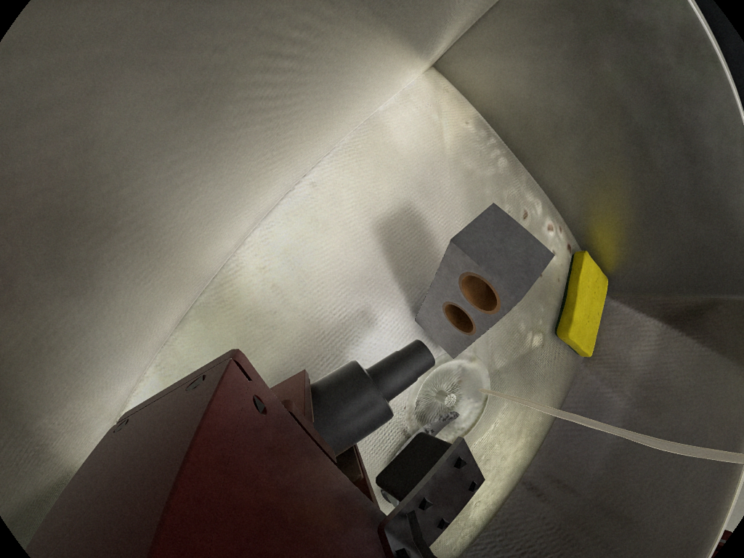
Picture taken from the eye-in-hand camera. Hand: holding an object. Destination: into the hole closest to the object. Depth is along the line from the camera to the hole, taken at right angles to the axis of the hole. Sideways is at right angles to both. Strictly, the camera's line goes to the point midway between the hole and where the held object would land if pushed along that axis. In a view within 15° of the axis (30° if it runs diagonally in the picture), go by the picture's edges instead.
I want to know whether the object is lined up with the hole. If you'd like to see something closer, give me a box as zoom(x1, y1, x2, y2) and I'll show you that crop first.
zoom(280, 260, 530, 510)
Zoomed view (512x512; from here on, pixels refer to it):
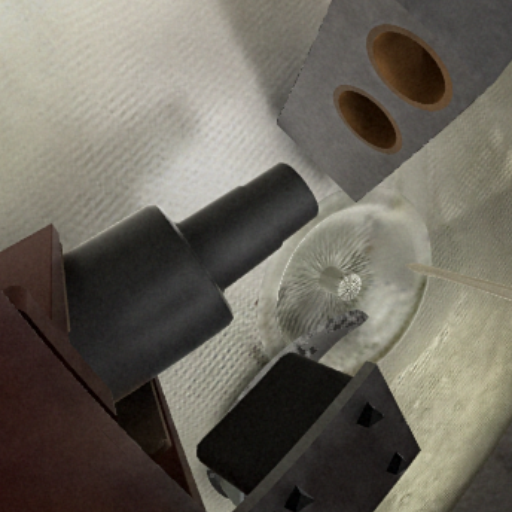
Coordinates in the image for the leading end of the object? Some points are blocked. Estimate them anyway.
(299, 187)
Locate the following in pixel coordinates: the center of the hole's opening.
(366, 120)
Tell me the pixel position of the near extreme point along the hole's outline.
(379, 107)
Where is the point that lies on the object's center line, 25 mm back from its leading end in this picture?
(220, 243)
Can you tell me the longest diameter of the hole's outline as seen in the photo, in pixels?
75
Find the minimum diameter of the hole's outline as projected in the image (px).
34
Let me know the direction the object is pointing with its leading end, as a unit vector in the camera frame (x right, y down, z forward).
[0.83, -0.51, 0.23]
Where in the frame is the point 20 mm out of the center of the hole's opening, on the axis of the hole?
(321, 165)
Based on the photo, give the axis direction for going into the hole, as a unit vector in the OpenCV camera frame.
[0.74, -0.58, 0.34]
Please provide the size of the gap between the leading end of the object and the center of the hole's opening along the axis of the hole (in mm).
31.7
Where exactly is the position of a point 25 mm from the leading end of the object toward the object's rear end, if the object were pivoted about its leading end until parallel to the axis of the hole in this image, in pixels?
(230, 252)
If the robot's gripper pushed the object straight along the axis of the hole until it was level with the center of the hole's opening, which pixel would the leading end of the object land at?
(376, 110)
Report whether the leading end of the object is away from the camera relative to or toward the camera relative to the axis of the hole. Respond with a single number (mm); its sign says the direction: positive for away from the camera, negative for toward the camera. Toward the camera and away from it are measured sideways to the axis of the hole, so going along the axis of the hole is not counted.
-8.5
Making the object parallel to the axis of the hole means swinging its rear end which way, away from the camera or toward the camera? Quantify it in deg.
4° toward
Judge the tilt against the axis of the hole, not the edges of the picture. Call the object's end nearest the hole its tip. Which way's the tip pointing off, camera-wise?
Toward the camera.
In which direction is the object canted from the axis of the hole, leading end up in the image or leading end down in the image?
Down
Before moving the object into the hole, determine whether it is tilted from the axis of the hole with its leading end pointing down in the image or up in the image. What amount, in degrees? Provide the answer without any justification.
8° down
